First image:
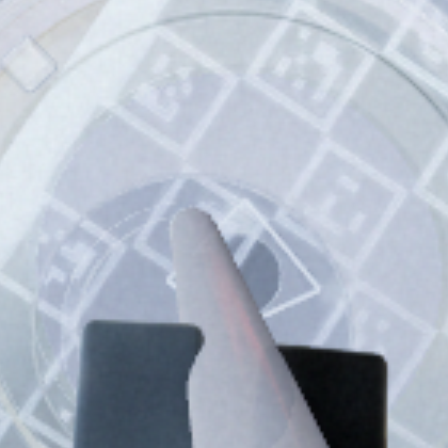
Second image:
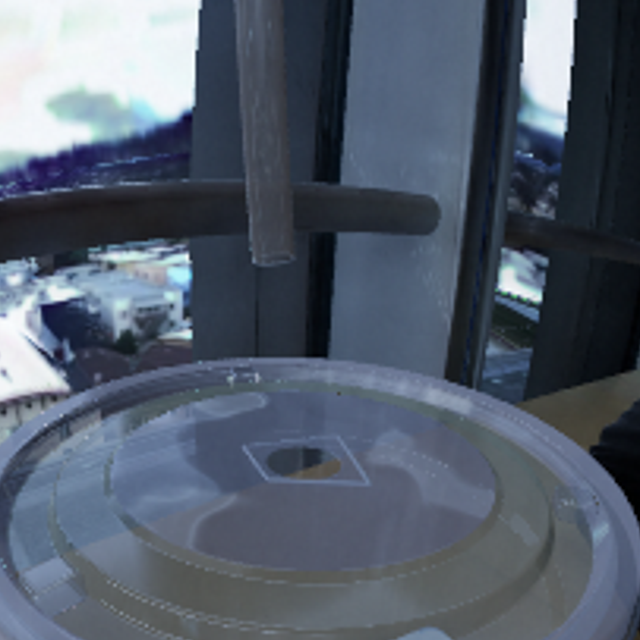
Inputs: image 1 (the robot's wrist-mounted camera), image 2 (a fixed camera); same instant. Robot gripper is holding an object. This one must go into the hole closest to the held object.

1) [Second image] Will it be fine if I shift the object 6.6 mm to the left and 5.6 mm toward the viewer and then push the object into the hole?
Not yet. That move goes the wrong way. Swing the object's upper end 5° to the right and 8° away from the viewer, pivoting on its lower end. Shift the object 6.6 mm to the right and 5.6 mm toward the viewer. Then slide it straight in.
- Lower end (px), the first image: (193, 230)
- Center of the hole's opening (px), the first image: (249, 267)
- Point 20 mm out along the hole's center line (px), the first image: (257, 253)
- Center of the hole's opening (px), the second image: (314, 457)
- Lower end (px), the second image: (274, 259)
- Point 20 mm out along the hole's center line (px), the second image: (320, 324)
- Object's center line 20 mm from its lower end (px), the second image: (264, 119)
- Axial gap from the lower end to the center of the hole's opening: 28.0 mm
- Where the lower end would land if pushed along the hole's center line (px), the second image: (271, 440)
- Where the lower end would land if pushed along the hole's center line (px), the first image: (187, 253)
